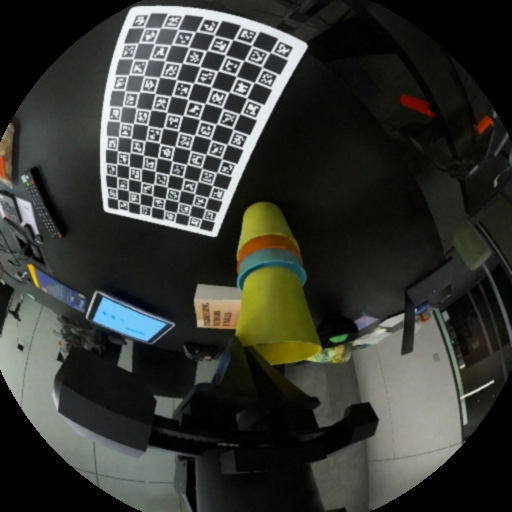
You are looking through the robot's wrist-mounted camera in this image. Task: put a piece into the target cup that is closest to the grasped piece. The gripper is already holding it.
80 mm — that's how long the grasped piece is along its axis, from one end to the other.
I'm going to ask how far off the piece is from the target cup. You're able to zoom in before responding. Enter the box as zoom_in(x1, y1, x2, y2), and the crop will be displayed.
zoom_in(180, 230, 330, 380)
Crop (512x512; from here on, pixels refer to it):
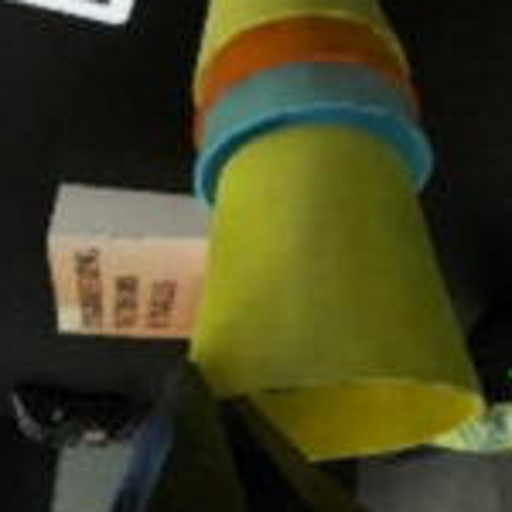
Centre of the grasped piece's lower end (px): [313, 177]
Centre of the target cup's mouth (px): [314, 181]
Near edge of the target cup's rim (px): [305, 111]
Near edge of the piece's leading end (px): [305, 120]
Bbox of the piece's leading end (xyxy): [225, 119, 400, 224]
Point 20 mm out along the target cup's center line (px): [321, 234]
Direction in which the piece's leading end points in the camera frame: [-0.01, -0.72, 0.69]
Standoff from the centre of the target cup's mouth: 3 mm
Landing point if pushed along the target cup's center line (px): [312, 169]
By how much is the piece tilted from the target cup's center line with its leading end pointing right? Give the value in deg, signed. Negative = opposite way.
2
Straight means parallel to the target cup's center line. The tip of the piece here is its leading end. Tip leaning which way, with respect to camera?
Away from the camera.
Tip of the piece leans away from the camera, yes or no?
Yes
